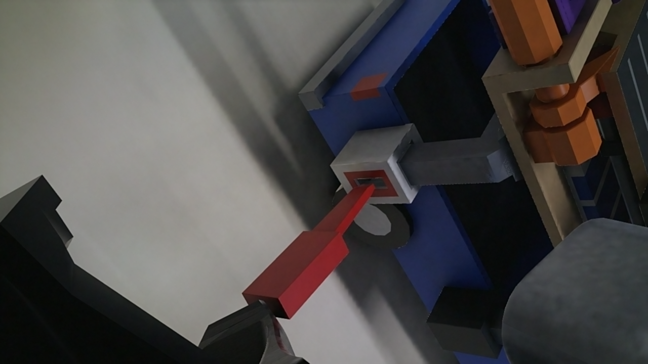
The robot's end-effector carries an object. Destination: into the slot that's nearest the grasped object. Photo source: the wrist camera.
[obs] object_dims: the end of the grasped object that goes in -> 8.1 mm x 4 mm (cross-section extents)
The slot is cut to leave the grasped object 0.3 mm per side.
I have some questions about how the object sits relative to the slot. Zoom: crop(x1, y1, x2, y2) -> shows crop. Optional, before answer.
crop(310, 140, 410, 240)
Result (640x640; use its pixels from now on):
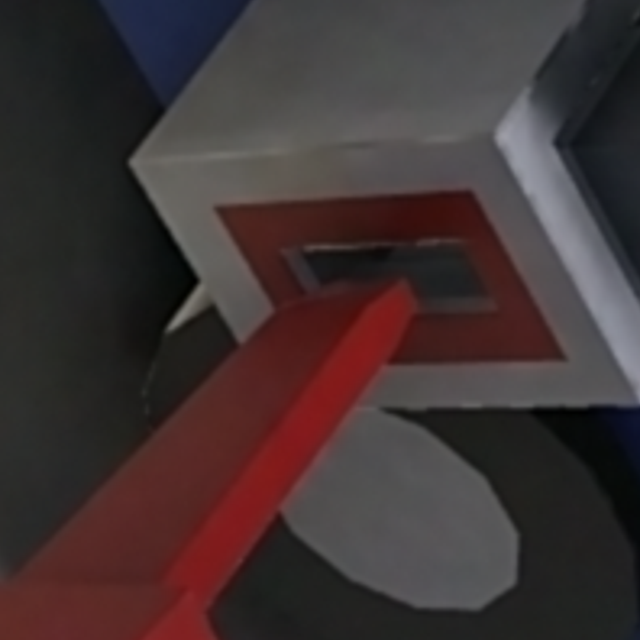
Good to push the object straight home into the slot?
Not yet. Tilt the object's rear end 6 degrees to the right and 5 degrees further from the camera, pivoting on its leading end. Then push it straight in.
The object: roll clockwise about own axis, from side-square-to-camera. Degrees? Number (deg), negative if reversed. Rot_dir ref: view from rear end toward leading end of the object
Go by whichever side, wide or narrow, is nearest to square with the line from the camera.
33
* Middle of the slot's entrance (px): (388, 281)
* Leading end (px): (375, 290)
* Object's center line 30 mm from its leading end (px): (108, 571)
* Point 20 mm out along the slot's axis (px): (234, 497)
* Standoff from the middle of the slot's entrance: 1.3 mm
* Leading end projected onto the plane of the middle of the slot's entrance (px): (384, 277)
